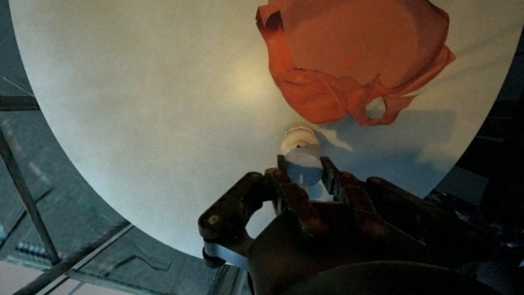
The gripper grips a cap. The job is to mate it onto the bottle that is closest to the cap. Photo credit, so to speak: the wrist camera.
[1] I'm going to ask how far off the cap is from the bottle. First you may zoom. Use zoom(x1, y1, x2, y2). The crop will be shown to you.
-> zoom(260, 120, 360, 220)
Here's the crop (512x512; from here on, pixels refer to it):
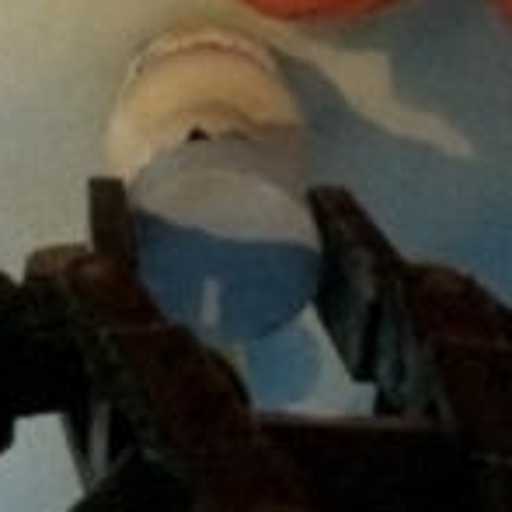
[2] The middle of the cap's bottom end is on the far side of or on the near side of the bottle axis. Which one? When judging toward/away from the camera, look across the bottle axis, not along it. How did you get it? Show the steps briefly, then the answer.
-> Leading end at (212, 224), bottle at (208, 182)
Gap along the axis ≈ 33.6 mm
Pushed straight on, it lands at (207, 173)
Its miss has a component of 9.2 px to the near side
Scale that way ≈ 3.82 px/mm
Offset = 9.2 / 3.82 = 2.4 mm
Final answer: near side
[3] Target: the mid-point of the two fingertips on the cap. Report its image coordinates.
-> (208, 223)
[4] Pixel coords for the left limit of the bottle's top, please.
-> (145, 187)
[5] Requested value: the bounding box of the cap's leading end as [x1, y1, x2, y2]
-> [119, 138, 310, 302]
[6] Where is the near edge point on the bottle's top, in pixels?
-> (202, 122)
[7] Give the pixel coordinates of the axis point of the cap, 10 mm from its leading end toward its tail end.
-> (215, 249)
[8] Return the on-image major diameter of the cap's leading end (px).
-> 192
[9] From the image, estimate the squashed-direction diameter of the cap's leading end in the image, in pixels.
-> 163
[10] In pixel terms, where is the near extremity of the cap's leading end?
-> (204, 138)
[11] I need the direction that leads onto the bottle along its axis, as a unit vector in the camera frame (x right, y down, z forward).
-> [0.20, -0.28, 0.94]
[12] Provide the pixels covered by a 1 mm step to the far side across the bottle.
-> 3.8
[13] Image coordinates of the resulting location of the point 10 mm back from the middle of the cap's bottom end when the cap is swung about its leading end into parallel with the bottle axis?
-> (214, 242)
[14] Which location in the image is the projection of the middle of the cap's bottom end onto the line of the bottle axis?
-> (212, 234)
